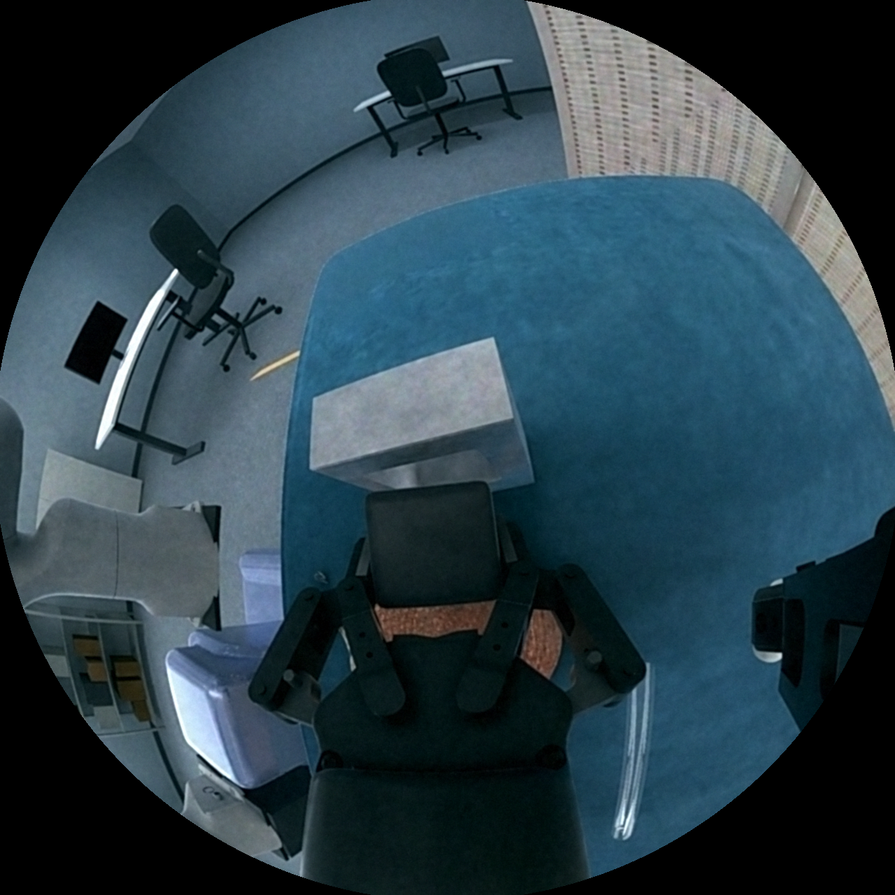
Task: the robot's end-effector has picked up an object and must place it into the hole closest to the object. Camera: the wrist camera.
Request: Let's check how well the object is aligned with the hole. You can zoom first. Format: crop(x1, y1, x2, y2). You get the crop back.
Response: crop(240, 350, 540, 650)
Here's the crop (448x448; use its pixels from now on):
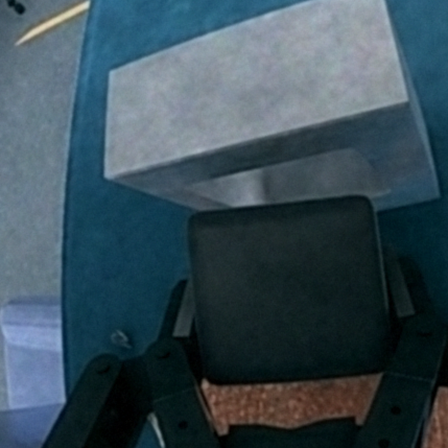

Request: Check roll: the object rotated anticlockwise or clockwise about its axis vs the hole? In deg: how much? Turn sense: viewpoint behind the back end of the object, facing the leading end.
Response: Clockwise, 16°

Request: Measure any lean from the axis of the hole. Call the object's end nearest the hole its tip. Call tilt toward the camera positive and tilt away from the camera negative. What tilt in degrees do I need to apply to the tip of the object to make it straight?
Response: -6°

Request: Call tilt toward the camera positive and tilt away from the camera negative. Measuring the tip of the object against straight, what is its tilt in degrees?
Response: +6°

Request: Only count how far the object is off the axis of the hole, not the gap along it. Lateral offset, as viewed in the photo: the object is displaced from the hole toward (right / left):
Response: Left

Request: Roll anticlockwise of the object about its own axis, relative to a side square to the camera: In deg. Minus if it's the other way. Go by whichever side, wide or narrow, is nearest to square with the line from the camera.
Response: 5

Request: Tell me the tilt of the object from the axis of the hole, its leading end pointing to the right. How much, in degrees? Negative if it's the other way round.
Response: -1

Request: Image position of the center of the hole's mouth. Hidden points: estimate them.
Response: [298, 191]

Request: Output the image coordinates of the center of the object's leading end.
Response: [285, 210]

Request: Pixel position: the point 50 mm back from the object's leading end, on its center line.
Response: [303, 347]

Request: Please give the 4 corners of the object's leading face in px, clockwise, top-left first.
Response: [185, 210], [366, 185], [356, 209], [230, 225]

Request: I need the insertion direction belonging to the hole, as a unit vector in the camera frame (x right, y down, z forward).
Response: [-0.12, -0.93, 0.34]

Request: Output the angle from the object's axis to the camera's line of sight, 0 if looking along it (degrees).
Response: 83°

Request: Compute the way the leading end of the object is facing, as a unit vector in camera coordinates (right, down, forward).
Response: [-0.13, -0.96, 0.25]

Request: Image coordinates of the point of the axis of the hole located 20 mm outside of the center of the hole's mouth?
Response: [305, 245]

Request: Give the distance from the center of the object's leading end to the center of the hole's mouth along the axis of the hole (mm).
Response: 6.5 mm

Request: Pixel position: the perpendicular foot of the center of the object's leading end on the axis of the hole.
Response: [300, 208]

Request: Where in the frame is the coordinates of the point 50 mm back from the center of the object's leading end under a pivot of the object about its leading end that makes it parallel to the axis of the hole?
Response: [302, 349]
